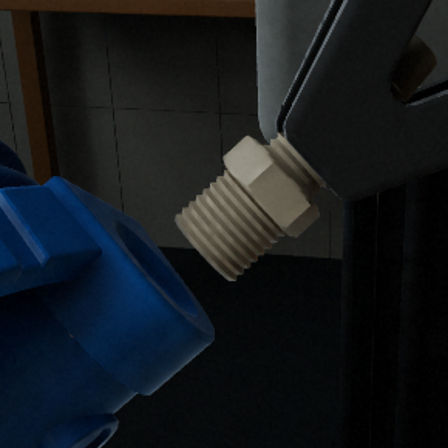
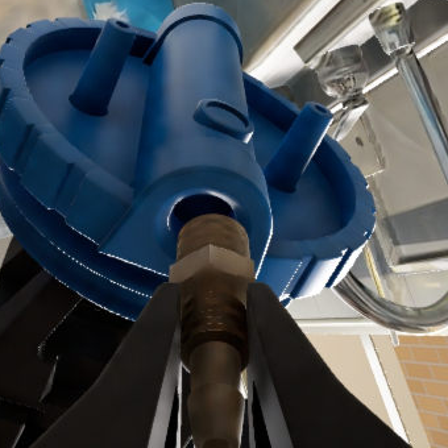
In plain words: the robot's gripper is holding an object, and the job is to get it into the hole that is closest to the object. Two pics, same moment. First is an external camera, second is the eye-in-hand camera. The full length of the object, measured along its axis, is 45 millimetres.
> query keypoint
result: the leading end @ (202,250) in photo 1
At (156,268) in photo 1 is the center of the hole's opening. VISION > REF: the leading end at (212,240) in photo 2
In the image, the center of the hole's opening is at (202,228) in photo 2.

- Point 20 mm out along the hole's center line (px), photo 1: (256,182)
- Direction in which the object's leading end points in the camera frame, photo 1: [-0.74, 0.67, 0.04]
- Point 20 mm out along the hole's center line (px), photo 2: (203,295)
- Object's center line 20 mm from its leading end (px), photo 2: (214,316)
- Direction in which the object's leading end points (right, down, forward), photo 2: [0.02, -0.48, 0.88]
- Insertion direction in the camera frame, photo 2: [0.01, -0.45, 0.89]
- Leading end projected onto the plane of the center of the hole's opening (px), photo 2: (211,219)
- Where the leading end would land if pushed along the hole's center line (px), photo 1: (165,281)

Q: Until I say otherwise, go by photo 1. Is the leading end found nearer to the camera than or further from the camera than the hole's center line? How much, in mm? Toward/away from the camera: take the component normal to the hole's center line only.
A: Nearer, 1.6 mm

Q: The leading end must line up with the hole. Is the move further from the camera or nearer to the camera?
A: Further

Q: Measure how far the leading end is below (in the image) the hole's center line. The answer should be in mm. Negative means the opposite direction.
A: 2.5

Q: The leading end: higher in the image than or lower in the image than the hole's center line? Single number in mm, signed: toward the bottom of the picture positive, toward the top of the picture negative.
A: 2.5

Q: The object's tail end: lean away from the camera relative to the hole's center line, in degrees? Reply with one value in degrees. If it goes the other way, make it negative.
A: 1

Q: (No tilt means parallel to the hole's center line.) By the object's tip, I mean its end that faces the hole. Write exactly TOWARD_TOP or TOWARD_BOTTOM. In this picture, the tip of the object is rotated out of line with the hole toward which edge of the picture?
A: TOWARD_BOTTOM

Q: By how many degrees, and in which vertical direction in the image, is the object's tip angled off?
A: 2° down
